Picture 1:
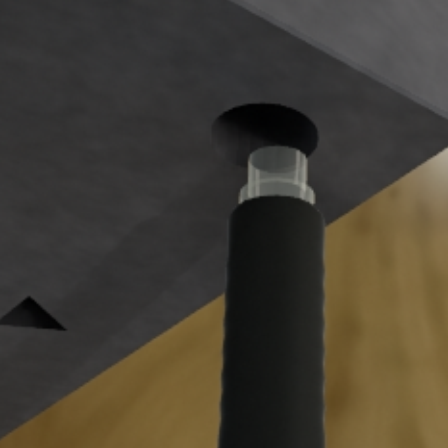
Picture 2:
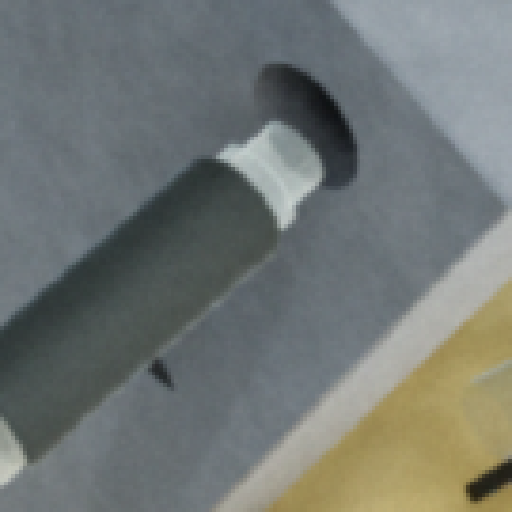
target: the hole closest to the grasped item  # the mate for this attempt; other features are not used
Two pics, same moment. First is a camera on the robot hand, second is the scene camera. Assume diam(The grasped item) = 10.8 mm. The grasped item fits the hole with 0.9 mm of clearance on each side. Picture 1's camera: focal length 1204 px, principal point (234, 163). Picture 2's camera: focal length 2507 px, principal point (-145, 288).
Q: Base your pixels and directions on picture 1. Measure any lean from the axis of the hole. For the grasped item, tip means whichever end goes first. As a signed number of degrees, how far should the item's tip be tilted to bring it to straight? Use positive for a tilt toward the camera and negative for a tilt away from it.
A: -8°

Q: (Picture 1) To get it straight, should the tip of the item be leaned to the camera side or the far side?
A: Lean it 8° to the far side.

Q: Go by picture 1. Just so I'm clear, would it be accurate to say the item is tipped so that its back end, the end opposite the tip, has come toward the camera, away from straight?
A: No

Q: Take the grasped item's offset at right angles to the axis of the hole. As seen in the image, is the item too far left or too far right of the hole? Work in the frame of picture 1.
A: Too far right

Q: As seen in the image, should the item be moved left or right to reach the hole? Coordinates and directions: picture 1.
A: Left
